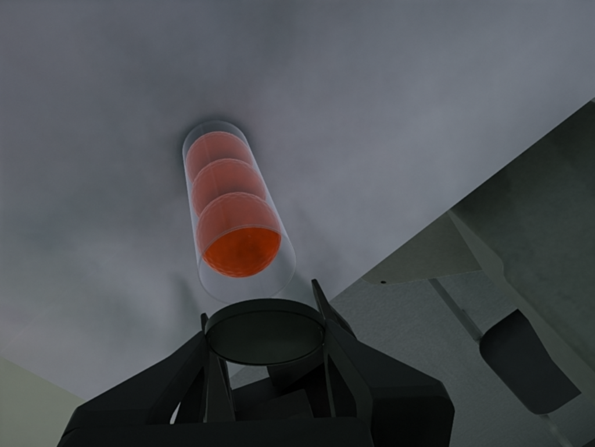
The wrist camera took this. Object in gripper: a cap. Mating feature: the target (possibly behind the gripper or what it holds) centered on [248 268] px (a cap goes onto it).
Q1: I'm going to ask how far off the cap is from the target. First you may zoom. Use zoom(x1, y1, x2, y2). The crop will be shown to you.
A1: zoom(160, 130, 450, 420)
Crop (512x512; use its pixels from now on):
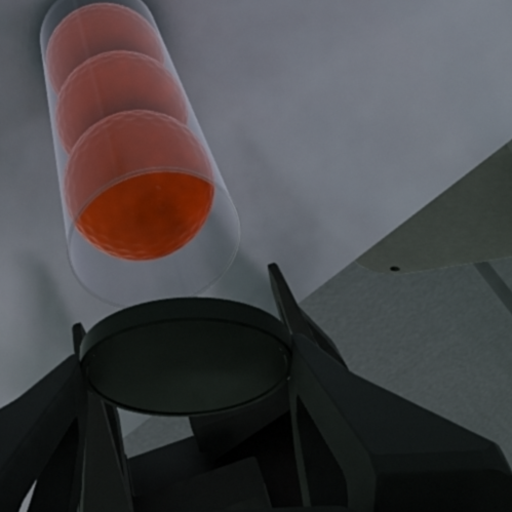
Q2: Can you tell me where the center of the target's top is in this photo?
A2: (156, 244)
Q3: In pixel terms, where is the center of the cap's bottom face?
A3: (187, 352)
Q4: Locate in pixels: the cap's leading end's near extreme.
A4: (164, 298)
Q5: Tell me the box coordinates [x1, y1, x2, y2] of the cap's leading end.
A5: [80, 297, 292, 397]
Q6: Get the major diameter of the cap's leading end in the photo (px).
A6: 212 px
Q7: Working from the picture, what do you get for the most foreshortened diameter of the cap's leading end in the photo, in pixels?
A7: 100 px
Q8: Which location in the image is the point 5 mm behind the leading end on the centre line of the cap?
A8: (187, 372)
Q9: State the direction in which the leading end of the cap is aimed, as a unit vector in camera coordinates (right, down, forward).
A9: [-0.06, -0.77, 0.64]
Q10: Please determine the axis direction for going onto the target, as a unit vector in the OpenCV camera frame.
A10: [-0.25, -0.52, 0.82]
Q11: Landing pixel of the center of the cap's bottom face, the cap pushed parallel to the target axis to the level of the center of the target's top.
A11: (157, 244)
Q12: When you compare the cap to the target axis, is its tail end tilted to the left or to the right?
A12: left
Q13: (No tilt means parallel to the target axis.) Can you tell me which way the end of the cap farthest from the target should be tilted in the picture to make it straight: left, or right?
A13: Right
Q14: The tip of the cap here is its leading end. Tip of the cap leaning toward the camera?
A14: Yes
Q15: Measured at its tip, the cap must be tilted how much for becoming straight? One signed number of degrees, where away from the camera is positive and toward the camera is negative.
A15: +16°
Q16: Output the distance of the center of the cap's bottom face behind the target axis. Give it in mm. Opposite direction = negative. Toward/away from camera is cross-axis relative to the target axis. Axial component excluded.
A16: 0
